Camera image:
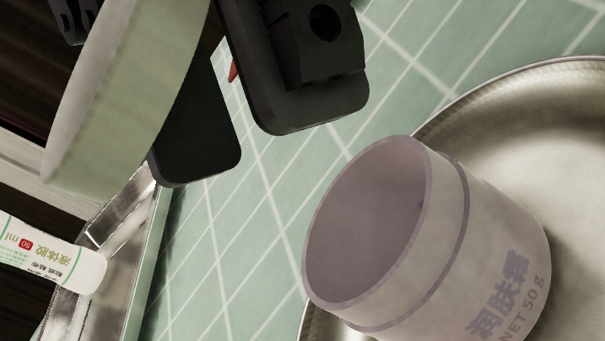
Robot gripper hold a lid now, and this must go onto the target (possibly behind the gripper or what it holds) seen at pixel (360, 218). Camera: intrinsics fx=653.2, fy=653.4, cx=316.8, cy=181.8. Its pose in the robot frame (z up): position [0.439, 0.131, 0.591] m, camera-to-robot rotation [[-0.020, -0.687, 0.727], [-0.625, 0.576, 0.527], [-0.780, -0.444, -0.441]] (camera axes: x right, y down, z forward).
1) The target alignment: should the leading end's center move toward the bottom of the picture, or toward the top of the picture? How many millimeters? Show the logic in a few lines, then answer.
Leading end at x=150, y=78, target at x=360, y=218
Gap along the axis ≈ 56.8 mm
Pushed straight on, it lands at x=364, y=201
Its miss has a component of 16.4 px toward the top of the picture
Scale that way ≈ 4.24 px/mm
Offset = 16.4 / 4.24 = 3.9 mm
Answer: 3.9 mm down
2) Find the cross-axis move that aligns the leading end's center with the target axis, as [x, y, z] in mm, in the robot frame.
[-4.0, 1.9, 0.0]
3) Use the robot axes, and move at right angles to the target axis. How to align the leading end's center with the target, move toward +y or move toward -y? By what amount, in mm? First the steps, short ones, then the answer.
Move toward the bottom of the picture ≈ 3.9 mm, along [-0.59, 0.81, 0.00]
Move further from the camera ≈ -2.1 mm, along [0.81, 0.59, 0.00]
y: 3.9 × 0.81 + -2.1 × 0.59 = 1.9 mm
Answer: 1.9 mm +y
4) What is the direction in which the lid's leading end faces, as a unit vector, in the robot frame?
[0.08, -0.06, -1.00]
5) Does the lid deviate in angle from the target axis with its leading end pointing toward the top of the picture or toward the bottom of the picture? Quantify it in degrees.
5° up
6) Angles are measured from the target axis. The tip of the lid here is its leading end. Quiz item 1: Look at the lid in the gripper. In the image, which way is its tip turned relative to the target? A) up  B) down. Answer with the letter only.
A
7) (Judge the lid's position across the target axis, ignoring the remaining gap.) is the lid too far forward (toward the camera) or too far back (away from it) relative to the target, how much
too far back, 2.1 mm
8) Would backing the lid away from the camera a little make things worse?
Yes
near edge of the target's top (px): x=409, y=248
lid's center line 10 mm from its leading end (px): x=101, y=56
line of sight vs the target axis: 59°
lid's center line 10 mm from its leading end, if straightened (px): x=103, y=52
